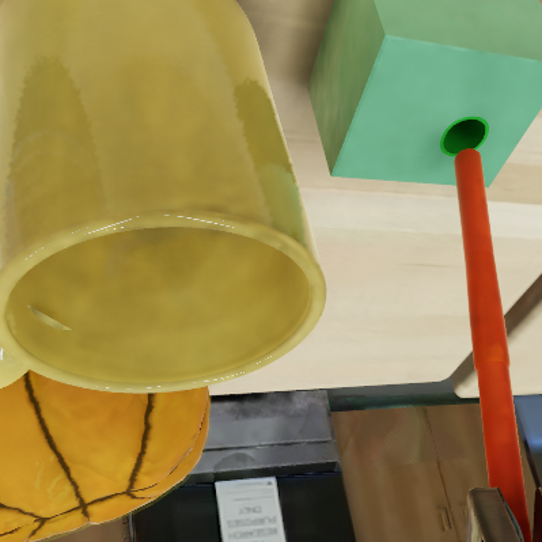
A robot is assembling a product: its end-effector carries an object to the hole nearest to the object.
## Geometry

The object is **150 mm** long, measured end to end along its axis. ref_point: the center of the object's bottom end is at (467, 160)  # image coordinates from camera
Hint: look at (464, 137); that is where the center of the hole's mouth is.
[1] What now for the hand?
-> Swing the object's back end 9° right and 11° farther from the camera, pivoting on its leading end. Then slide it straight in.

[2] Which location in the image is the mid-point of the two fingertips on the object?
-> (514, 522)

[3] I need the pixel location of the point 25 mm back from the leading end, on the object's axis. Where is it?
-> (474, 214)

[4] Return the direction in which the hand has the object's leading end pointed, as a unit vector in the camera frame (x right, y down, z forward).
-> [-0.03, -0.87, 0.50]

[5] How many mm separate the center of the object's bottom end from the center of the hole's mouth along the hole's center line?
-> 9.7 mm

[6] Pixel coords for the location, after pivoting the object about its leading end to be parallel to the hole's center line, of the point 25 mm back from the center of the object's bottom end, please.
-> (489, 219)

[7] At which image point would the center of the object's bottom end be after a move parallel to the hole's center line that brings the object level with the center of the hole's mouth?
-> (459, 138)

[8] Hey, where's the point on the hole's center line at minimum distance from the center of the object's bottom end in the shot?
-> (472, 158)
